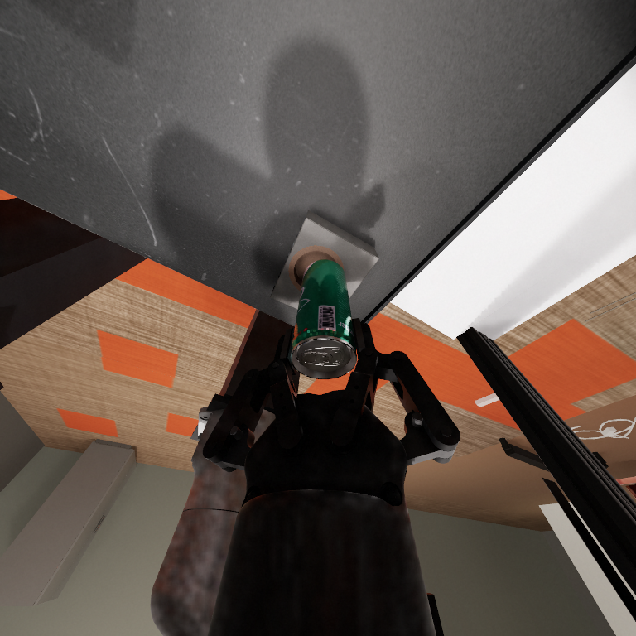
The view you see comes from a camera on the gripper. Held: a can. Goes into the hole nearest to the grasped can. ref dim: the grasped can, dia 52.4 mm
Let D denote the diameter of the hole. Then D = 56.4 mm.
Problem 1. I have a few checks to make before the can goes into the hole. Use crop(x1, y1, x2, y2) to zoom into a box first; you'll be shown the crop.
crop(220, 220, 420, 420)
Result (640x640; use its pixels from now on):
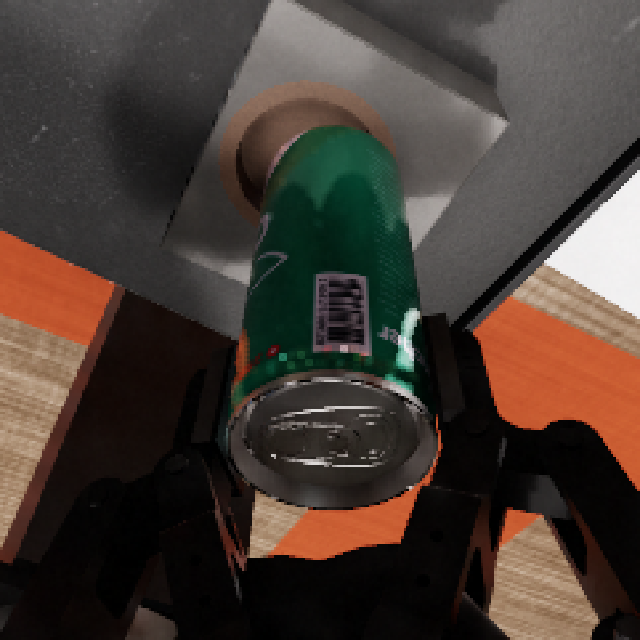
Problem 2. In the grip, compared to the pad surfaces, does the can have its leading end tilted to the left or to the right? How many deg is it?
0°
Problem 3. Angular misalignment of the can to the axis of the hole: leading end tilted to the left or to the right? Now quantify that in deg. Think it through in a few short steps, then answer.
Leading end at (333, 179)
50 mm back along its center line: (333, 254)
If it were straight, that would be at (332, 250)
The difference has a component of 0.6 px to the right
At about 2.99 px/mm, that's 0.6 / 2.99 = 0.2 mm
Its rear end leans asin(0.2 / 50) = 0° that way
Answer: 0°
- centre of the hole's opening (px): (307, 169)
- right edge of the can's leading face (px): (393, 181)
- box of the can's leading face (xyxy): [274, 123, 393, 229]
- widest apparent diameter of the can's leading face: 120 px
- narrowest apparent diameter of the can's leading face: 106 px
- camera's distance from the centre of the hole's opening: 26.9 cm
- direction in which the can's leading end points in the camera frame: [0.03, -0.65, 0.76]
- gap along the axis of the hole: 1.9 mm
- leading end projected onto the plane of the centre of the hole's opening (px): (333, 176)
